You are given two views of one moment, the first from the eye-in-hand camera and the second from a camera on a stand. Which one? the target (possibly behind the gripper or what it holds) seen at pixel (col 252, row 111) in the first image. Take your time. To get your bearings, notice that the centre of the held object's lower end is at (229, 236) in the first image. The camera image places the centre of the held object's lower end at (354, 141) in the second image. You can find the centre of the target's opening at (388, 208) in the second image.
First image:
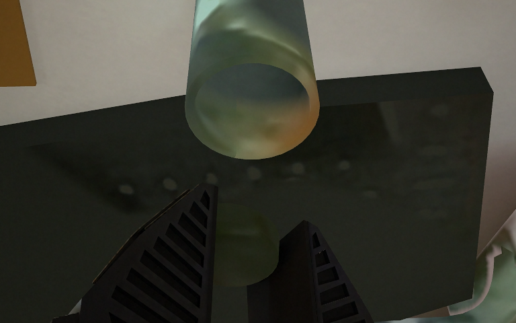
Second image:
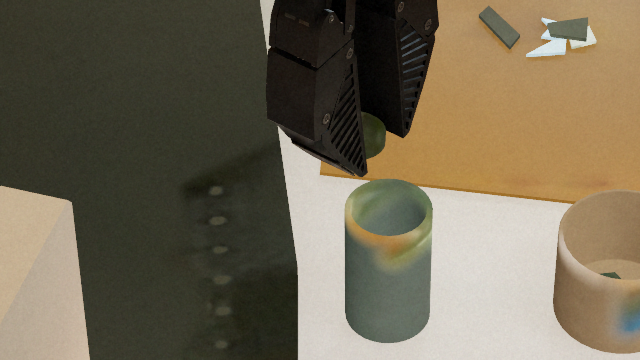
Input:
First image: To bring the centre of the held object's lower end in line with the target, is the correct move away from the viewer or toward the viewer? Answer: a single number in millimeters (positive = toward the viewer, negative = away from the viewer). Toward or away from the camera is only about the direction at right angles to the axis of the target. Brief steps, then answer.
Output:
The first image: leading end at (229, 236), target at (252, 111)
The second image: leading end at (354, 141), target at (388, 208)
Let g be the gap along the axis, d the offset away from the first image's camera, and s the offset to the right in the first image
s ≈ -6.4 mm
In the first image it looks 31.9 mm out along the axis: 0.63 g + 0.77 d + 0.02 s = 31.9
In the second image it looks -14.6 mm across the axis (right is positive): -1.0 d - 0.07 s = -14.6
Solving: g = 32.4 mm, d = 15.0 mm
Final answer: +15.0
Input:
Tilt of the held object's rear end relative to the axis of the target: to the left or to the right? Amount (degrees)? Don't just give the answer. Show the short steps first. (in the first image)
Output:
Leading end at (229, 236)
10 mm back along its center line: (225, 267)
If it were straight, that would be at (229, 268)
The difference has a component of 3.5 px to the left
At about 4.06 px/mm, that's 3.5 / 4.06 = 0.9 mm
Its rear end leans asin(0.9 / 10) = 5° that way, so its leading end points to the right
Final answer: left, 5 degrees
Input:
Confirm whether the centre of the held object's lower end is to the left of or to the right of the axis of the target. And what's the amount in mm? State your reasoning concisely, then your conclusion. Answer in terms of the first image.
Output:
Leading end at (229, 236), target at (252, 111)
Gap along the axis ≈ 32.2 mm
Pushed straight in, it lands at (230, 151)
Its miss has a component of 21.9 px to the left
Scale that way ≈ 3.45 px/mm
Offset = 21.9 / 3.45 = 6.3 mm
Final answer: left, 6.3 mm
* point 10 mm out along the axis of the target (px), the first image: (253, 135)
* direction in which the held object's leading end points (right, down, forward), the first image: [0.06, -0.68, 0.73]
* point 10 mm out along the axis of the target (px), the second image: (388, 192)
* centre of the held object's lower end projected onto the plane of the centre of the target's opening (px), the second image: (354, 196)
